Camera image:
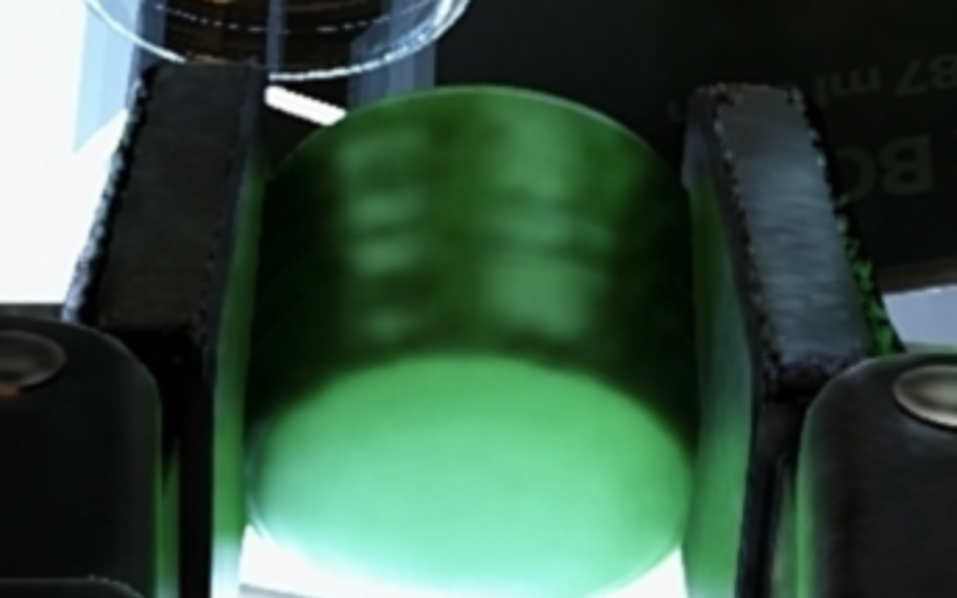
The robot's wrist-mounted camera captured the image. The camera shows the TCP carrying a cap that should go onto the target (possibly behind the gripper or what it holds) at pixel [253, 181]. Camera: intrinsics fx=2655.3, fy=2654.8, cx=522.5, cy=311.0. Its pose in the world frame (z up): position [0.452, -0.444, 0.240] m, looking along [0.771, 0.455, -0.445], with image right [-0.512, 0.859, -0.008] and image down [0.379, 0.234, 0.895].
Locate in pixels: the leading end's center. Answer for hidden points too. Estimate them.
(476, 241)

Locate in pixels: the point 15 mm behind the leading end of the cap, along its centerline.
(471, 454)

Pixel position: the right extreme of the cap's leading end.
(704, 254)

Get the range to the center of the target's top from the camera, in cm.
15.2 cm

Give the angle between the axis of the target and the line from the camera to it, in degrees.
61°

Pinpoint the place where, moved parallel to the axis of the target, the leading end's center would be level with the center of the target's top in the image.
(478, 166)

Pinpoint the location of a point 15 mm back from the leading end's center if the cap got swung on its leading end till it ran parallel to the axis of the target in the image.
(472, 491)

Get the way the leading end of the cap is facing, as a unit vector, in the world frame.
[0.22, 0.13, -0.97]

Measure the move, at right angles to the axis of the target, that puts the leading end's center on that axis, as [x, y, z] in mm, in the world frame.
[8.2, -10.1, 0.0]

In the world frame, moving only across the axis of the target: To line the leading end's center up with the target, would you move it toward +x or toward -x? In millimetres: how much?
+x, 8.2 mm

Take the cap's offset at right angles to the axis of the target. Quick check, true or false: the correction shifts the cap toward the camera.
False

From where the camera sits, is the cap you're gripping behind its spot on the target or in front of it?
In front

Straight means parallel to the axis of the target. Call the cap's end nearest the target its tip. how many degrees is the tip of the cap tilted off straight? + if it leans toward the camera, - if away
-15°

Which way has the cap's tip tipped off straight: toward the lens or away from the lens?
Away from the lens, by 15°.

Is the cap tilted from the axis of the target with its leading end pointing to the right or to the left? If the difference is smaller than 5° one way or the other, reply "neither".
neither
